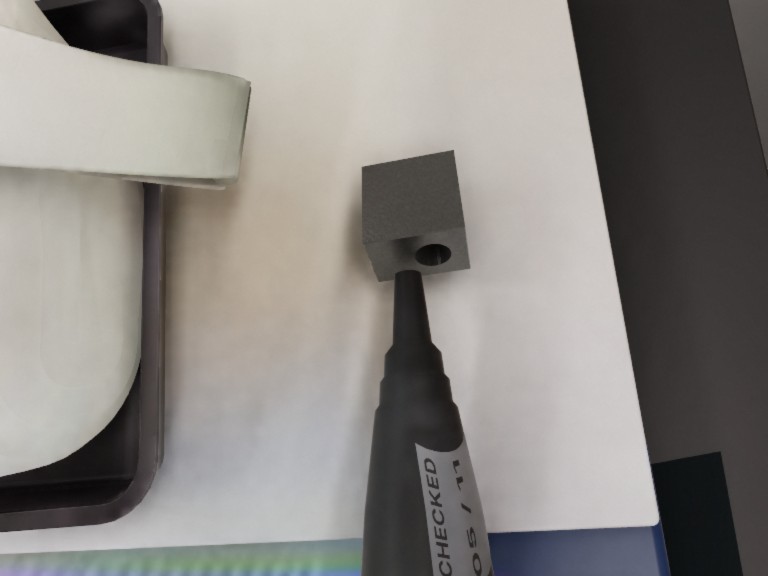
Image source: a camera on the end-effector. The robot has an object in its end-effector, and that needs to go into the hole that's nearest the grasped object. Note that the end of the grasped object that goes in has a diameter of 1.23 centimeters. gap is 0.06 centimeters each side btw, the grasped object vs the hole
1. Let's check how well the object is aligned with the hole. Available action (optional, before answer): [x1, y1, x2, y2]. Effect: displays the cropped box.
[300, 220, 490, 410]
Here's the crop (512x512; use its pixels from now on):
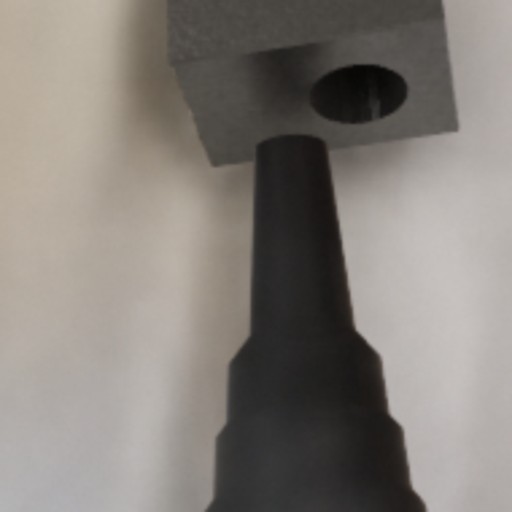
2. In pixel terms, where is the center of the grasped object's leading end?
[290, 147]
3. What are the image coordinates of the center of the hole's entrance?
[358, 94]
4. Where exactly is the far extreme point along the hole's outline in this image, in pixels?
[359, 123]
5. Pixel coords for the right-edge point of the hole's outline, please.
[408, 90]
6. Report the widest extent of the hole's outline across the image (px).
100 px
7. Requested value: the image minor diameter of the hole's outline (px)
58 px
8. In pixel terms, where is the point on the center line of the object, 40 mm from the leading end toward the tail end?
[309, 441]
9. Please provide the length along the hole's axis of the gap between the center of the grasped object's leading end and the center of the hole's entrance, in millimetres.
6 mm
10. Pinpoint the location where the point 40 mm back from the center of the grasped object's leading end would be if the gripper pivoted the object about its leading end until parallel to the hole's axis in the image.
[309, 419]
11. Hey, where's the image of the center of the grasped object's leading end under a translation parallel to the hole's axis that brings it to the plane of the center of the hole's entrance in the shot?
[288, 112]
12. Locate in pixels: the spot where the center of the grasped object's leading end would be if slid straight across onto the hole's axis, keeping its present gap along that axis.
[362, 129]
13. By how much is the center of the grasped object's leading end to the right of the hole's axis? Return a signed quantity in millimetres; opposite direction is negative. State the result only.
-10
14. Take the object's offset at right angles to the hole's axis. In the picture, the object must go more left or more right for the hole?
More right
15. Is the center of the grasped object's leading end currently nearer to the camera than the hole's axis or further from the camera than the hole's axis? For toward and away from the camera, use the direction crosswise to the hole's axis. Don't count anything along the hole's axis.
Further
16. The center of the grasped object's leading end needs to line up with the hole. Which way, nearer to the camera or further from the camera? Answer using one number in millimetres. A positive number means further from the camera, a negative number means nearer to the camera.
-3
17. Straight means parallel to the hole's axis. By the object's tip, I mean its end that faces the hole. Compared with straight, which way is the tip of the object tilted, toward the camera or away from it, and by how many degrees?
Toward the camera, 14°
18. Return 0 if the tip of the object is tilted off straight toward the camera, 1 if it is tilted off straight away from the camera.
0
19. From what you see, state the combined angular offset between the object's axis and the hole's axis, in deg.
14 degrees
